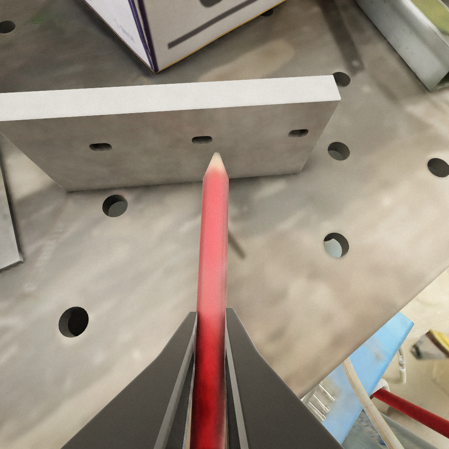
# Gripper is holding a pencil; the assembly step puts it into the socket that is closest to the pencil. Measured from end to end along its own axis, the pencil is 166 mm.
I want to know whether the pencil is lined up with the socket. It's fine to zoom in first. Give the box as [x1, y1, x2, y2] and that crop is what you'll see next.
[150, 110, 250, 210]
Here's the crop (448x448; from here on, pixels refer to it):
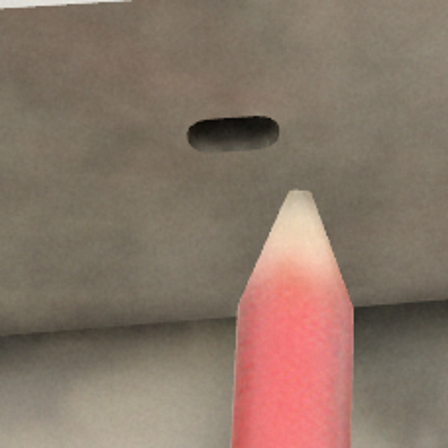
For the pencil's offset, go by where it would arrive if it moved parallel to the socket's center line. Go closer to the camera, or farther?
Closer.
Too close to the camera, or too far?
Too far.
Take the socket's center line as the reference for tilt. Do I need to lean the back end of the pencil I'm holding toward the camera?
Yes.
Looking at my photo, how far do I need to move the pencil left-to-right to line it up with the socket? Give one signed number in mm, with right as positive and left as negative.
-7 mm
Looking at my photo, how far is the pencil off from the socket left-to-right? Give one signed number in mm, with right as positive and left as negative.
+7 mm
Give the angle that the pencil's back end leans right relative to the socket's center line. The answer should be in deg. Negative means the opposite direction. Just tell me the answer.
-8
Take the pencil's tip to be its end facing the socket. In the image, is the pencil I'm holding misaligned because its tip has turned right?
Yes
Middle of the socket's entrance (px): (233, 134)
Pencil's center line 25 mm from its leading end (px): (293, 393)
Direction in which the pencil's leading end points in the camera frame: [0.02, -0.95, 0.31]
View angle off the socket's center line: 52°
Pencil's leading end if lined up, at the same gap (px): (239, 195)
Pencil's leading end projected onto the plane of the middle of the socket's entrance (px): (292, 133)
